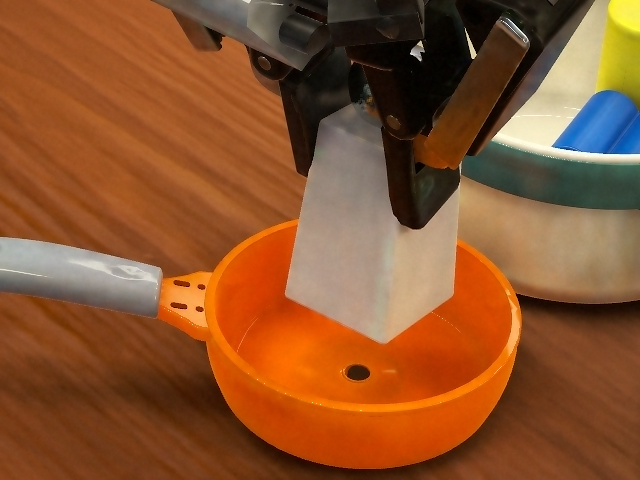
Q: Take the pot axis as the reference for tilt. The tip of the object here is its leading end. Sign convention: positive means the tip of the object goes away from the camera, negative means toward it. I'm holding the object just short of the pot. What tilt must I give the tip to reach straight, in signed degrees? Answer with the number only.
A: 5
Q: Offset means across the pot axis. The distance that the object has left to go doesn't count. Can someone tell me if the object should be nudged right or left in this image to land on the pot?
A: It should be nudged left.
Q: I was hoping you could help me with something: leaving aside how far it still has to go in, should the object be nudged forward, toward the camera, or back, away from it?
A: back
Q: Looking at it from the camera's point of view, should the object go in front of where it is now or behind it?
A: behind
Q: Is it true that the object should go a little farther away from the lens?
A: Yes
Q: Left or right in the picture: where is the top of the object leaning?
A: Right
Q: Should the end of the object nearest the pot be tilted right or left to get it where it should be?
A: right
